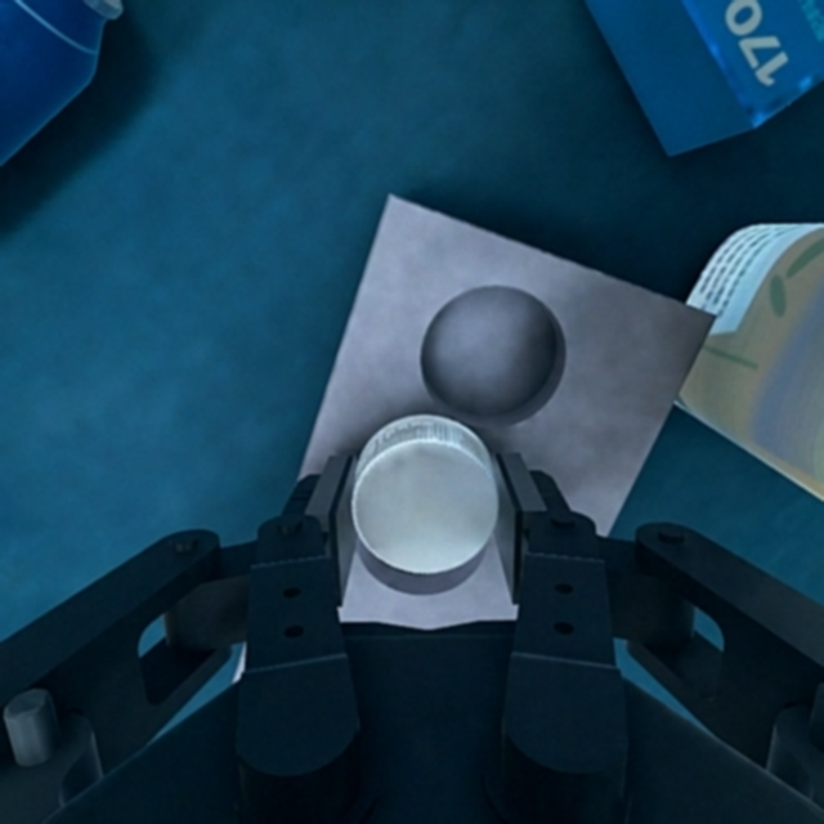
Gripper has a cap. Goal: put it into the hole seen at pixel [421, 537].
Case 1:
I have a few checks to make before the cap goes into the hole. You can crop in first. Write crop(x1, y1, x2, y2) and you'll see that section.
crop(150, 230, 630, 710)
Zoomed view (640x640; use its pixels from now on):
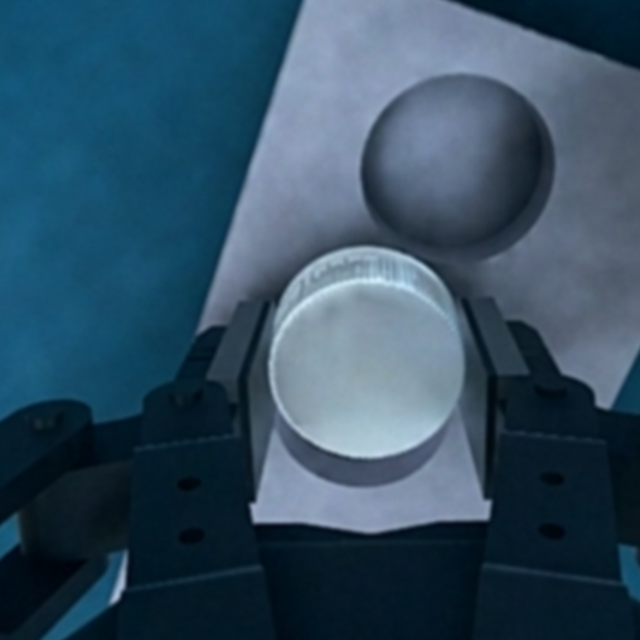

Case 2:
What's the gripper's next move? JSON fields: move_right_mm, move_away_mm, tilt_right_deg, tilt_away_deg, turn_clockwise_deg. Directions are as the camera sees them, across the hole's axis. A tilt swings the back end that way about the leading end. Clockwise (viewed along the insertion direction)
{"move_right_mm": -1.3, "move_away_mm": 19.5, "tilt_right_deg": 1, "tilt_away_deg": 1, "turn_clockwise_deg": 0}
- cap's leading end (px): (366, 334)
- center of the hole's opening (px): (362, 410)
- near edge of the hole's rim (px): (359, 328)
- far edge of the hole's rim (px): (365, 487)
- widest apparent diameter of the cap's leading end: 185 px
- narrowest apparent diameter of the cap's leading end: 171 px
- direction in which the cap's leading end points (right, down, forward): [0.02, -0.28, 0.96]
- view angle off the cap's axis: 23°
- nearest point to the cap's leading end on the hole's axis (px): (362, 422)
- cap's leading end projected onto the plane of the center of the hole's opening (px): (366, 325)
